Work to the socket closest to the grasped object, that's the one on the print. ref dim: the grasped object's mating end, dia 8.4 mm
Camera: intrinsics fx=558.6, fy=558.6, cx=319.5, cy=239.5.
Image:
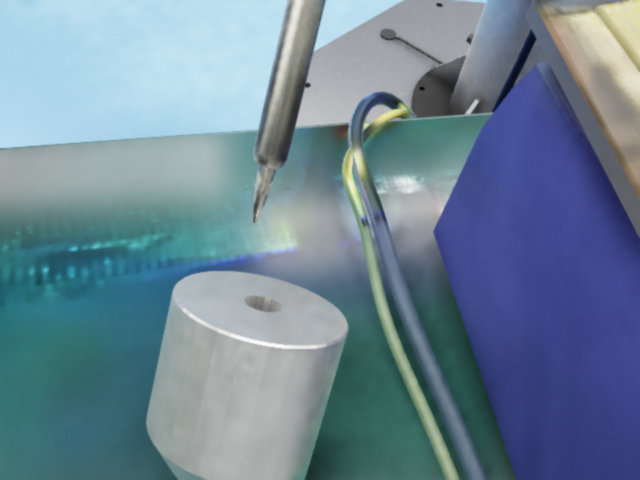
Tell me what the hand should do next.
Shift the grasped object 6.9 mm to the right. Then push it straight in.
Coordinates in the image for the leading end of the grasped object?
(254, 222)
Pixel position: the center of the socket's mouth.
(263, 303)
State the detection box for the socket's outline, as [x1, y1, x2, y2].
[244, 295, 282, 312]
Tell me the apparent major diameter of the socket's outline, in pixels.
39 px
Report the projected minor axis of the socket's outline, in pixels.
14 px
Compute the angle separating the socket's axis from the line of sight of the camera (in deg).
69°
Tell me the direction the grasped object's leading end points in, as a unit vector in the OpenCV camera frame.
[-0.25, 0.95, 0.20]
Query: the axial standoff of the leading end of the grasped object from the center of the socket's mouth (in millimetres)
20.3 mm
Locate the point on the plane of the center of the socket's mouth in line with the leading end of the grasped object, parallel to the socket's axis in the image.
(236, 297)
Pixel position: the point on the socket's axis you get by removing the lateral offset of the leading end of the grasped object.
(281, 229)
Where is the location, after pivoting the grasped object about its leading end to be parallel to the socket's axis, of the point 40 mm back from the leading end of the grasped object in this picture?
(293, 59)
